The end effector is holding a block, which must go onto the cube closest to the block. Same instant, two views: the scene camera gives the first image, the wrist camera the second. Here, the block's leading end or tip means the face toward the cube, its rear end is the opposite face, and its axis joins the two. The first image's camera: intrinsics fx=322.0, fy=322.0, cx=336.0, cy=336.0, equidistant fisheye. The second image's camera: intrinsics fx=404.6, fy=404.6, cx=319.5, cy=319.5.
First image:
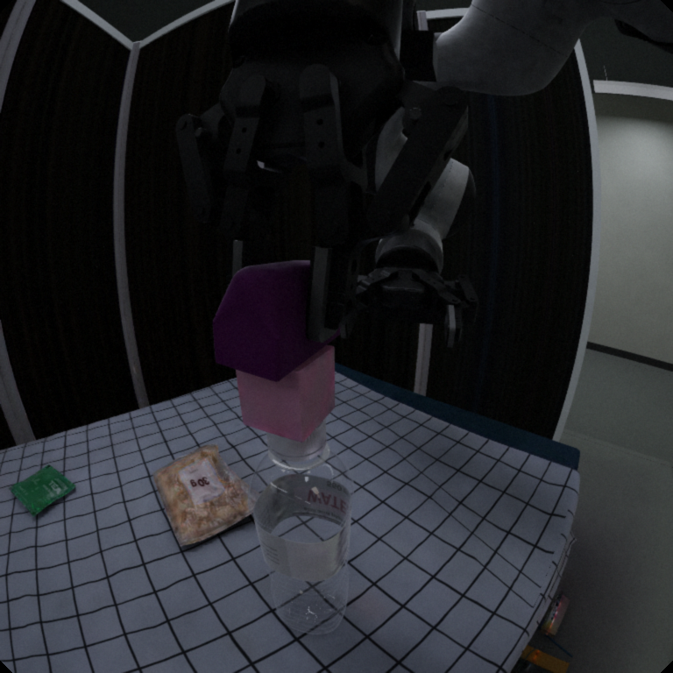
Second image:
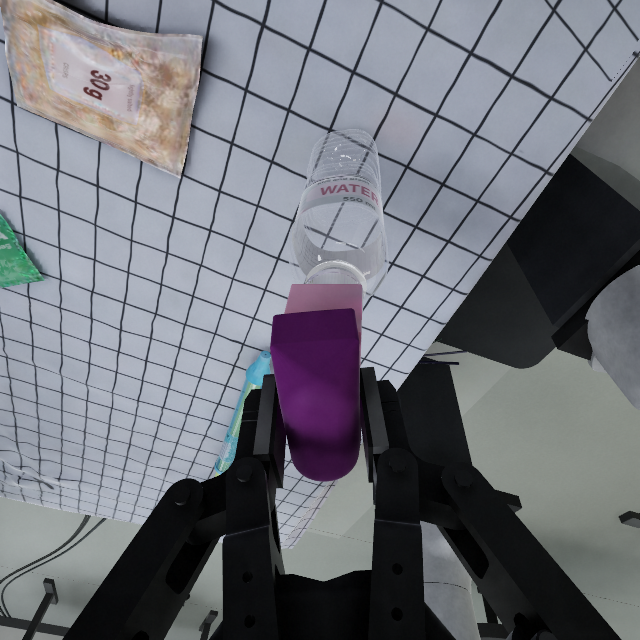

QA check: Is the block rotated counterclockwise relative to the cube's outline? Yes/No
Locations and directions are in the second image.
Yes
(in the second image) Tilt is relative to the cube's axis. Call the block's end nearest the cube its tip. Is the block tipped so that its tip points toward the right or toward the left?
Its tip points toward the left.
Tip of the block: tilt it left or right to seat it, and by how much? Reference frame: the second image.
Right by 6°
